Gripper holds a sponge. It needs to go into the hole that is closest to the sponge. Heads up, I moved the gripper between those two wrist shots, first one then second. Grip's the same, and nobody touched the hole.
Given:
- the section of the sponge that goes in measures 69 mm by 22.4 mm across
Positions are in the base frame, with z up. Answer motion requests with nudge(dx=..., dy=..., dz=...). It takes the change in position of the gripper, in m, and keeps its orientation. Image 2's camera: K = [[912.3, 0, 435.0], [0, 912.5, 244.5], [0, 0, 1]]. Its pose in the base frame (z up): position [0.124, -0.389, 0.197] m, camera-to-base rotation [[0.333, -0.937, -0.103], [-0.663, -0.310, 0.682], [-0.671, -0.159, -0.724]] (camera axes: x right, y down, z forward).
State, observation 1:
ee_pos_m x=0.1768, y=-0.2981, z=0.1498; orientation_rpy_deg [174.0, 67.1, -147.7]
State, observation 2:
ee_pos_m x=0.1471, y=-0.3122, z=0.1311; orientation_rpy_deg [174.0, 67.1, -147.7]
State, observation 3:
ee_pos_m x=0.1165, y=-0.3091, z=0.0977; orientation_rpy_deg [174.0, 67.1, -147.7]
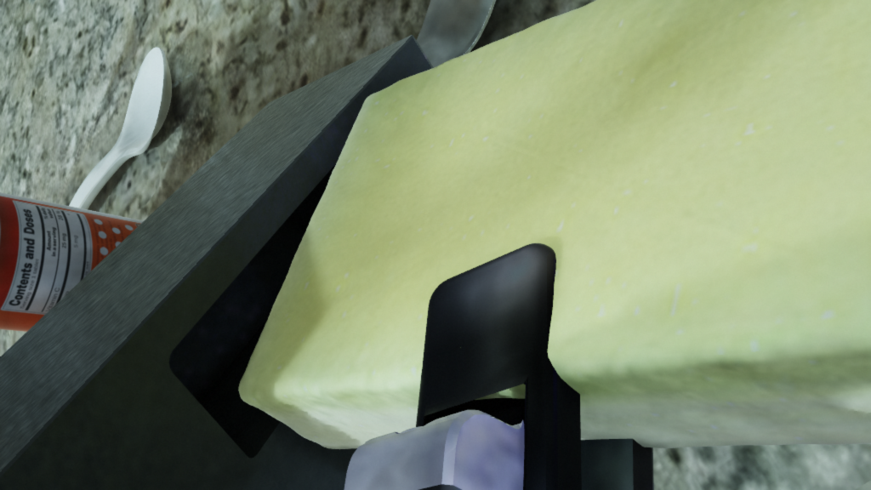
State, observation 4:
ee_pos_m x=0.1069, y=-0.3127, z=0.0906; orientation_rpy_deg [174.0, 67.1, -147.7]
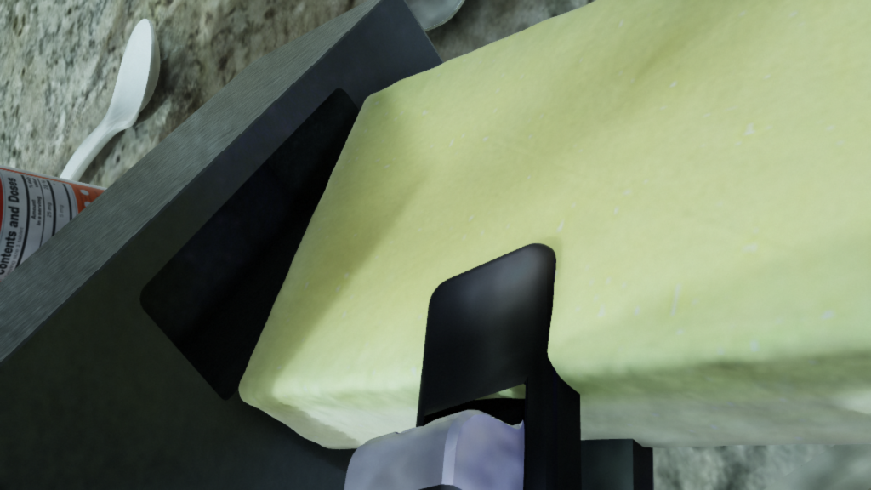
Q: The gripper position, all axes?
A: x=0.1069, y=-0.3127, z=0.0906

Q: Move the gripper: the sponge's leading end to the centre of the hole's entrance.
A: nudge(dx=0.0020, dy=0.0147, dz=0.0034)

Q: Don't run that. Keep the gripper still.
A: nudge(dx=0.0000, dy=0.0000, dz=0.0000)
